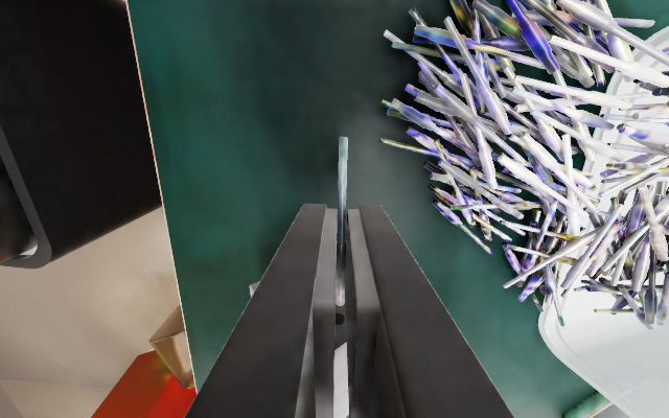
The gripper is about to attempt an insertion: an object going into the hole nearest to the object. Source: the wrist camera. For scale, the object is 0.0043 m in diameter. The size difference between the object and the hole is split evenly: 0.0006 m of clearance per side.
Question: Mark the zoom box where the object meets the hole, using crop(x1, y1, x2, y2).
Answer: crop(210, 198, 430, 418)
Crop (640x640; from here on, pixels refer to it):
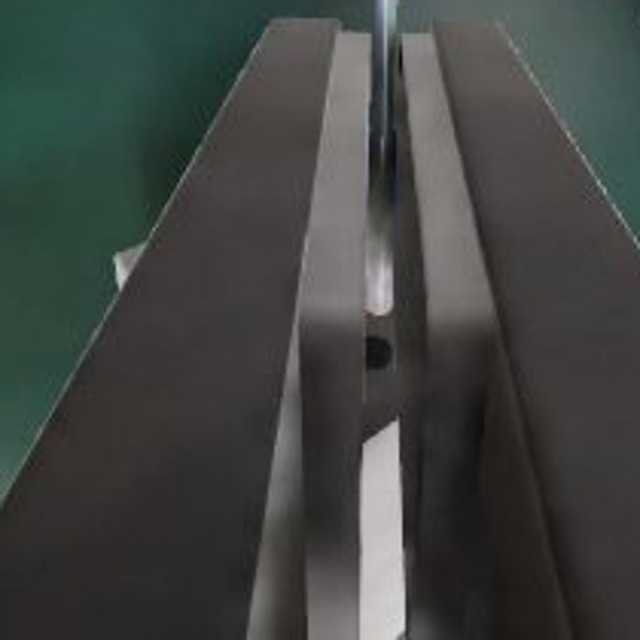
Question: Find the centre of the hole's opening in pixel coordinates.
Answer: (373, 352)
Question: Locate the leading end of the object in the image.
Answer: (378, 306)
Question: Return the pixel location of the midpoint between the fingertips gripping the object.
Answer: (381, 150)
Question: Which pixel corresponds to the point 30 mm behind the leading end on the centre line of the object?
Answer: (383, 52)
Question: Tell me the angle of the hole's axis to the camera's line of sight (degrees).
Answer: 42 degrees
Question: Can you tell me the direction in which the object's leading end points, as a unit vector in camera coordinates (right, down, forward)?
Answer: [-0.01, 0.95, 0.31]
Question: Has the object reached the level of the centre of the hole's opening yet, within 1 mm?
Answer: no
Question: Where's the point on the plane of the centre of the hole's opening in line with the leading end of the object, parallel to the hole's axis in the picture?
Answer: (373, 411)
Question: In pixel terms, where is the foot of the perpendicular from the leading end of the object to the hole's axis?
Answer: (377, 253)
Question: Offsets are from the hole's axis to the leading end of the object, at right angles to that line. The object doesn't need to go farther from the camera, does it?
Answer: Yes, it does.
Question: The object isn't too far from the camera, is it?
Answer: No, it isn't.
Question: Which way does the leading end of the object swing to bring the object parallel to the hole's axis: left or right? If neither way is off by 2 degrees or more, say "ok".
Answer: ok
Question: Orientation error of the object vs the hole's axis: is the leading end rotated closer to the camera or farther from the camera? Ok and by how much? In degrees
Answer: closer, 4 degrees
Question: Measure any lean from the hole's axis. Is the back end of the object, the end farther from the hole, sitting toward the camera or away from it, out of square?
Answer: Away from it
